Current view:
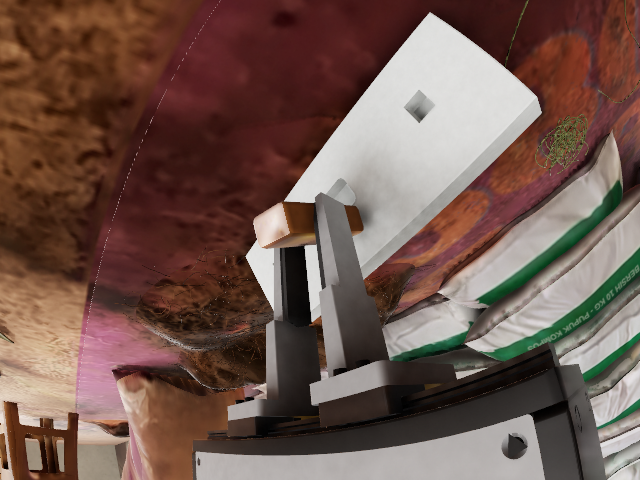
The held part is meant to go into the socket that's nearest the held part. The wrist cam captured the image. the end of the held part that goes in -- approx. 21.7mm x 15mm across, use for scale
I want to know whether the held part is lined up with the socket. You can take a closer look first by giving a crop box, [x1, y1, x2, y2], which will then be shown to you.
[250, 170, 420, 340]
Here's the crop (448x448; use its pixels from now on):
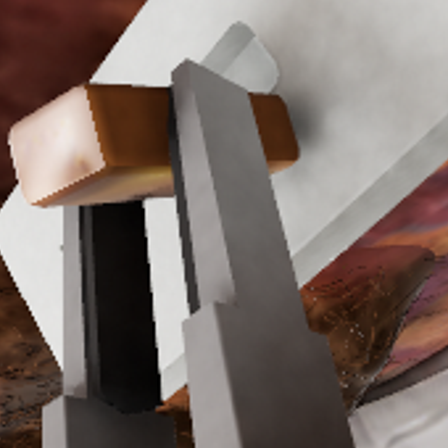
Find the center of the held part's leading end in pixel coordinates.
[256, 144]
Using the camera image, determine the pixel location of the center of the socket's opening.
[228, 82]
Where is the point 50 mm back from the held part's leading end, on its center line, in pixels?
[66, 147]
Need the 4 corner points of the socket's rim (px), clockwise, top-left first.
[239, 14], [284, 75], [218, 148], [178, 89]
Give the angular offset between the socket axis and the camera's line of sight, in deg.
40°
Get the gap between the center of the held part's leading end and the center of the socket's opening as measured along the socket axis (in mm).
2 mm
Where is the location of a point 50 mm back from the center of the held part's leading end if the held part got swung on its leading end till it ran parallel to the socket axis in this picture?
[59, 168]
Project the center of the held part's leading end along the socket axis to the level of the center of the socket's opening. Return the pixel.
[263, 143]
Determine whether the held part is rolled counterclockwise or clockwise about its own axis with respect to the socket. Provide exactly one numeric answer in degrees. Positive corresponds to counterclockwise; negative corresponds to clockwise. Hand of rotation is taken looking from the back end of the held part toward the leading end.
-19
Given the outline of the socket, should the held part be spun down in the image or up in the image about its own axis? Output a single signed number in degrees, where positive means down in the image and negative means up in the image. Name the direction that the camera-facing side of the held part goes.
-19
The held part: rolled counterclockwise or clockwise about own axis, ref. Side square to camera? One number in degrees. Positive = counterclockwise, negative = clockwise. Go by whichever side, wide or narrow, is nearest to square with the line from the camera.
19
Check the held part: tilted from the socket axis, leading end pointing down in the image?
Yes
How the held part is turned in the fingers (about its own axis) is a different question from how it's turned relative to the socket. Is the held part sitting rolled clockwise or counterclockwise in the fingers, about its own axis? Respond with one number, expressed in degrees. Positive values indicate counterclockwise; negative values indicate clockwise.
-13
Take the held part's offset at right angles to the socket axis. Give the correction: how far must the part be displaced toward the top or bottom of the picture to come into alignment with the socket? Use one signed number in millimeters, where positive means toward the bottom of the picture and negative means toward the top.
-13 mm
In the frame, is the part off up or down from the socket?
down
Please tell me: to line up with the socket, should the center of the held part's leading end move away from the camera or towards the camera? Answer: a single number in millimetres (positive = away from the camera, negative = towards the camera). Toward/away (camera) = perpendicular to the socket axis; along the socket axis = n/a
8
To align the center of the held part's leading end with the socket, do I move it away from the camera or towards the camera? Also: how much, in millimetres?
Away, 8 mm
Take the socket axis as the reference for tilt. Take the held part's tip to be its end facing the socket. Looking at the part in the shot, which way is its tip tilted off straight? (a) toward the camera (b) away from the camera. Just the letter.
b
